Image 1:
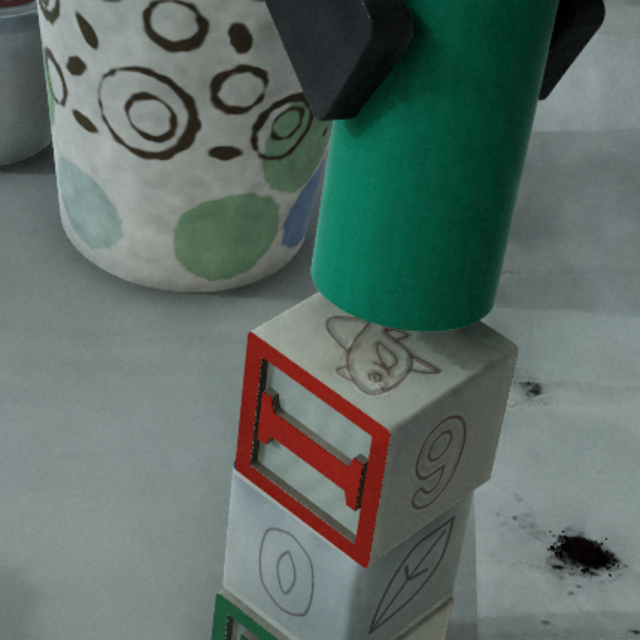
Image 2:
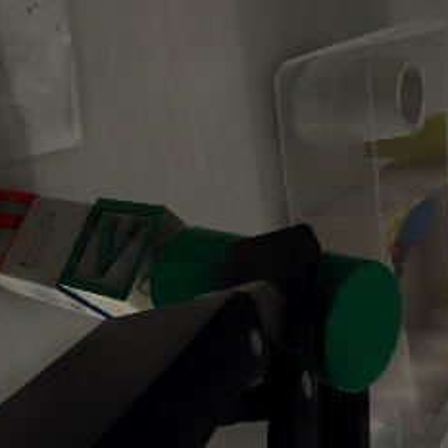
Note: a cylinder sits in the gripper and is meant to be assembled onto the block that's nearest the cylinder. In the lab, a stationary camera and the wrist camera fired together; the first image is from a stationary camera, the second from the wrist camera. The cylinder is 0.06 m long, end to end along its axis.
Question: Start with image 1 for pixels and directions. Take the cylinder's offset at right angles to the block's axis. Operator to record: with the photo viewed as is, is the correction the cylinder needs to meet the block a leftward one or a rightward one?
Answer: Leftward
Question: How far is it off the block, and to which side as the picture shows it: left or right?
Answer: 1.5 mm to the right
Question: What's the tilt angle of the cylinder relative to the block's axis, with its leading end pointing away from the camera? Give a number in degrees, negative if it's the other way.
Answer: -10
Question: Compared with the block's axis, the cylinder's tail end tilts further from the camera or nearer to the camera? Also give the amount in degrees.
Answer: further, 10°
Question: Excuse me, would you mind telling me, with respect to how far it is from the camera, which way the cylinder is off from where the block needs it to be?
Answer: Too far from the camera
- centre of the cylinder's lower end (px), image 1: (403, 285)
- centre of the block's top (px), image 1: (385, 337)
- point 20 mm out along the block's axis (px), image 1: (401, 233)
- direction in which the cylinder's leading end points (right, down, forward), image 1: [-0.15, 0.84, 0.52]
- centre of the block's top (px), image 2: (175, 273)
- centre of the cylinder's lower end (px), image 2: (188, 275)
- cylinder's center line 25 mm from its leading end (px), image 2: (250, 295)
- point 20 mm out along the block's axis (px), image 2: (229, 285)
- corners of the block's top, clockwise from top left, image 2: (166, 205), (218, 249), (184, 339), (125, 302)
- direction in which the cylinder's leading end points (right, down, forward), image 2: [-0.64, -0.04, 0.76]
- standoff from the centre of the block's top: 8.0 mm
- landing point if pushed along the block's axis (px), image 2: (168, 271)
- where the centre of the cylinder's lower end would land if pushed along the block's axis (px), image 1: (396, 326)
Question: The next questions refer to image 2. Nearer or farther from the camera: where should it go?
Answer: farther
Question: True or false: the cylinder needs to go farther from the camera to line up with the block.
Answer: True
